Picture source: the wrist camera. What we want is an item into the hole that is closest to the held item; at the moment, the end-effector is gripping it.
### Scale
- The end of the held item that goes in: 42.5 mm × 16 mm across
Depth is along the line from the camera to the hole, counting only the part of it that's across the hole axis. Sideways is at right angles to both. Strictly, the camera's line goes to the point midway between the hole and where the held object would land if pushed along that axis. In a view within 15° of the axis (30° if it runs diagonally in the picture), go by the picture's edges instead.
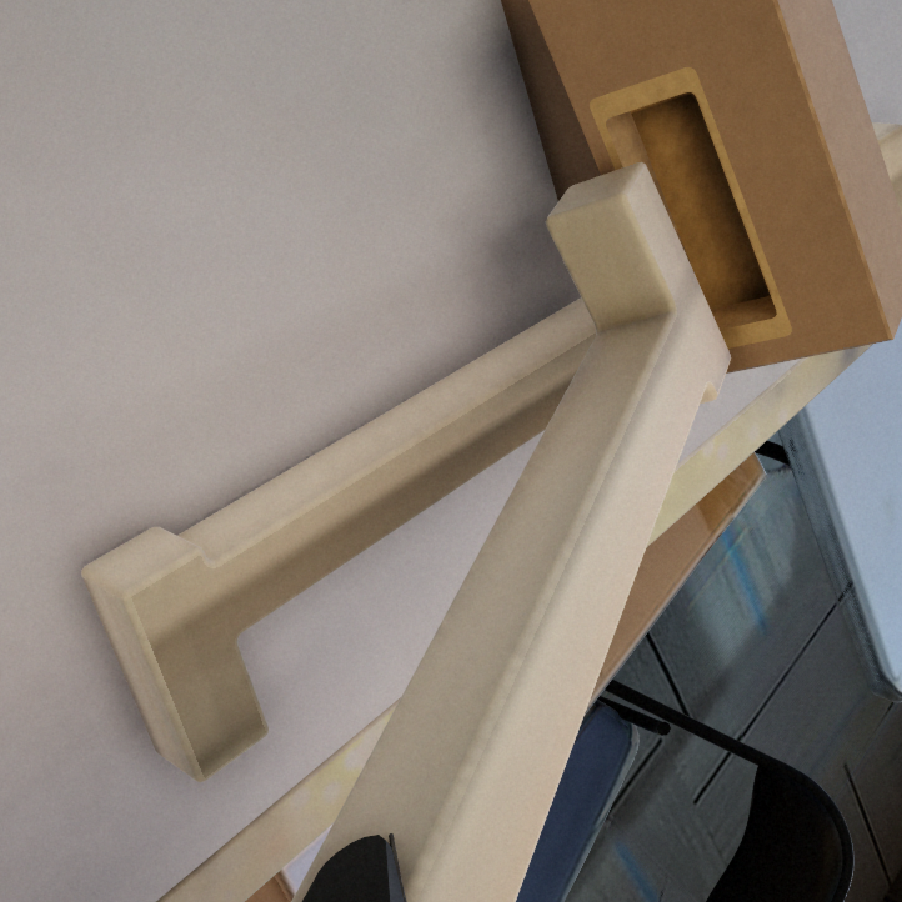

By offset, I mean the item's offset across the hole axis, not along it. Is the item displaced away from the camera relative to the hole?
Yes

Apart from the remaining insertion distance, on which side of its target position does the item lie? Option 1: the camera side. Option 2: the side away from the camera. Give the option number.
2

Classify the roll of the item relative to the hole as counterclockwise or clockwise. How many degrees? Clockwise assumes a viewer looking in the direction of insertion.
1° counterclockwise

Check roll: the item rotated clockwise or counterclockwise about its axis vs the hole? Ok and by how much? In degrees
1° counterclockwise

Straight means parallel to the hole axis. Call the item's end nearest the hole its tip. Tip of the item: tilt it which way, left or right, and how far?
6° to the right

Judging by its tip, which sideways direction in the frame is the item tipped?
Left

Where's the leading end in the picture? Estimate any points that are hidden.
(652, 273)

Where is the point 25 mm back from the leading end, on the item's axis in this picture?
(619, 338)

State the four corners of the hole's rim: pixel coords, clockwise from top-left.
(603, 119), (693, 90), (778, 316), (691, 336)

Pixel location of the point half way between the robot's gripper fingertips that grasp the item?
(413, 892)

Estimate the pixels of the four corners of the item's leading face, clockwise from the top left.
(567, 185), (645, 157), (734, 357), (659, 377)

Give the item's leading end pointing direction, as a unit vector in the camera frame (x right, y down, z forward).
[0.25, -0.53, 0.81]

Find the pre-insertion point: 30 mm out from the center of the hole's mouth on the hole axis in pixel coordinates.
(637, 290)

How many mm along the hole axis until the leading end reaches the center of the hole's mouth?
3.1 mm

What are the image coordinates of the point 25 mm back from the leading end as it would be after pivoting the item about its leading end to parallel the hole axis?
(604, 334)

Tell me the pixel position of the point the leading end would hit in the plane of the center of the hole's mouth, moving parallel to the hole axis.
(657, 266)

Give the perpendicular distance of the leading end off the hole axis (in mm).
12.3
